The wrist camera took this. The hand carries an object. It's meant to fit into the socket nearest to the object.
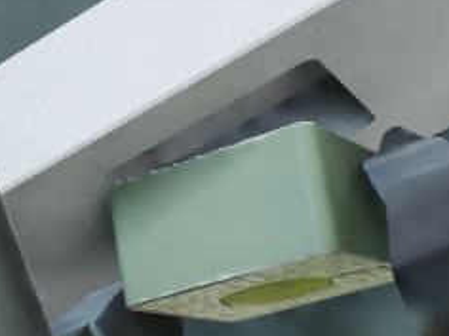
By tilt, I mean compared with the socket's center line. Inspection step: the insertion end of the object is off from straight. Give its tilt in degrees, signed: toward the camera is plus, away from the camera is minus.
3°

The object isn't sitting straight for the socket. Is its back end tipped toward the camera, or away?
Away

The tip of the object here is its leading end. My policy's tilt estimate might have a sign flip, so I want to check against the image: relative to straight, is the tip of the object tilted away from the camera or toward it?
The tip is tilted toward the camera.

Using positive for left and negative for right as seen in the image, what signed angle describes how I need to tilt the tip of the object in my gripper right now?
13°

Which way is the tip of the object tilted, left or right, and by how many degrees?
Right, 13 degrees

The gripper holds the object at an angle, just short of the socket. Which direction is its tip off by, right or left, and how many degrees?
Right, 13 degrees
